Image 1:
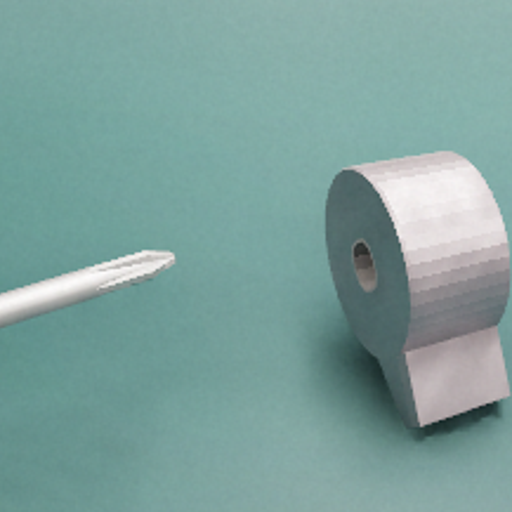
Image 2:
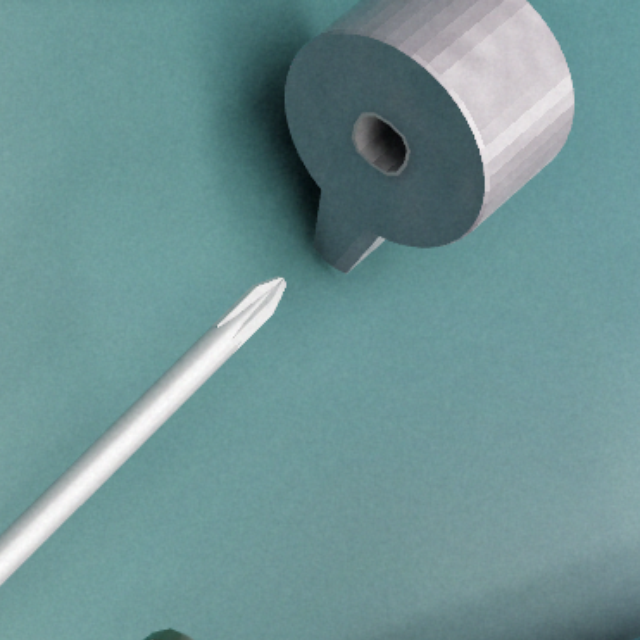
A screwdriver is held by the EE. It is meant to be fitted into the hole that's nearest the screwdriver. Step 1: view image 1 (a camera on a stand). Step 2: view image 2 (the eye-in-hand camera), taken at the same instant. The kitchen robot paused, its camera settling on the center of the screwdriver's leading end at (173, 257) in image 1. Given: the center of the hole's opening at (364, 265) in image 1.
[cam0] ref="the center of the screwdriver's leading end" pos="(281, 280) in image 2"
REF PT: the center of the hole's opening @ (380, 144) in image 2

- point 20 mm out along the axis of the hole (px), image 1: (246, 292)
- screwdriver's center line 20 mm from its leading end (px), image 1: (20, 305)
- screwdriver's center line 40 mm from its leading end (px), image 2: (58, 502)
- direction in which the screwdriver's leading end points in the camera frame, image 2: [0.70, -0.68, 0.23]
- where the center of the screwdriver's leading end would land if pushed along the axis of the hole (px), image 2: (437, 147)
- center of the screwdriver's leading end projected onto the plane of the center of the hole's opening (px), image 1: (369, 218)
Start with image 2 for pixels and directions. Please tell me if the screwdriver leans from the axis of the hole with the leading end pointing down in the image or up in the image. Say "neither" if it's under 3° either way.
up
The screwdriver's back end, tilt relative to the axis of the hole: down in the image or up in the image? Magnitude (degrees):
down, 4°
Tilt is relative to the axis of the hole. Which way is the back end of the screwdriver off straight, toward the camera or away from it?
Away from the camera, by 6°.
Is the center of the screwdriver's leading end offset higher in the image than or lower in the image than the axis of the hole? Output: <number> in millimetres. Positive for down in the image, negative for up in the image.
5
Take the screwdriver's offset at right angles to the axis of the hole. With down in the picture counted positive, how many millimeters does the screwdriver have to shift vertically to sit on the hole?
-5 mm
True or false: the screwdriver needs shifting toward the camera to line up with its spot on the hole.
False
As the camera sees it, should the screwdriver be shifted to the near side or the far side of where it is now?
the far side
